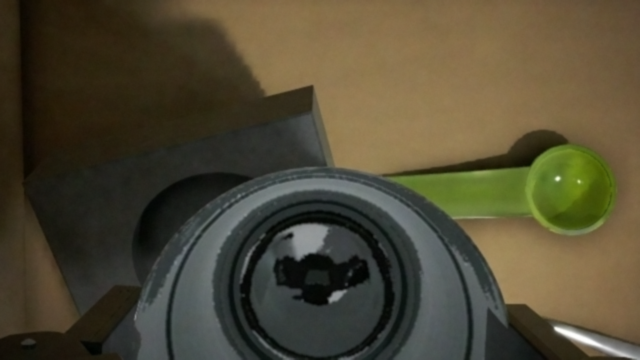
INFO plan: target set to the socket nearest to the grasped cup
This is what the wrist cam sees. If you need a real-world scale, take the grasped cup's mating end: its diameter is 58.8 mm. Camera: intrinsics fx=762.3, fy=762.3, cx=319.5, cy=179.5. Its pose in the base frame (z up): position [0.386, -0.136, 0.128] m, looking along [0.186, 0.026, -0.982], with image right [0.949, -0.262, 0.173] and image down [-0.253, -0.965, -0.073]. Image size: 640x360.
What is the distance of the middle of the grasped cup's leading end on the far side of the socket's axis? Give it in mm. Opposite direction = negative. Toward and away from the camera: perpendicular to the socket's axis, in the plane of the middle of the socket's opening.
-4.9
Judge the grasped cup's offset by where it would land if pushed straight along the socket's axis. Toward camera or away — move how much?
4.9 mm away from the camera.
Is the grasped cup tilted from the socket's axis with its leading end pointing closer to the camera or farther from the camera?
farther
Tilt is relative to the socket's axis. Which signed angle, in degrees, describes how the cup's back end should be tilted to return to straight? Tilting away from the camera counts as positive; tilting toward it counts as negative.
+22°
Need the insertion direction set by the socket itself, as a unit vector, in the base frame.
[0.27, 0.38, -0.88]
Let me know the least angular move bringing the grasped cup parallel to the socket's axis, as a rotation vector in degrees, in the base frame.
[21, -6, 4]
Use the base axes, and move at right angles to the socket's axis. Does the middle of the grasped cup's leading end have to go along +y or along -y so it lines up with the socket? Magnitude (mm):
+y, 7.7 mm
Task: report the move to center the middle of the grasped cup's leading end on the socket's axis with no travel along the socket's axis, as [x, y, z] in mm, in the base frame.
[-29.7, 7.7, -5.7]
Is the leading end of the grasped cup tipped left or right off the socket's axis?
right
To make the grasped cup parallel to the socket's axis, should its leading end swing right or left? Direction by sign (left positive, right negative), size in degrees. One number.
2
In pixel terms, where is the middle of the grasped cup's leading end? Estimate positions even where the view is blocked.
[317, 286]
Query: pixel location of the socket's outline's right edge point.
[313, 268]
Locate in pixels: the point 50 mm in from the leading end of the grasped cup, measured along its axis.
[319, 314]
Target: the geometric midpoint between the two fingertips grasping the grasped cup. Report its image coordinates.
[320, 330]
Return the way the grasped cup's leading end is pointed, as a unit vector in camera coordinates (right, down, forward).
[-0.01, 0.01, 1.00]
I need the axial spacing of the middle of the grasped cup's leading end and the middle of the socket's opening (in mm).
20.3 mm
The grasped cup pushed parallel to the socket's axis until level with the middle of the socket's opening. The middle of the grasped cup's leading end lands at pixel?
[317, 255]
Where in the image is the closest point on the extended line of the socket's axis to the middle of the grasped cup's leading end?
[215, 288]
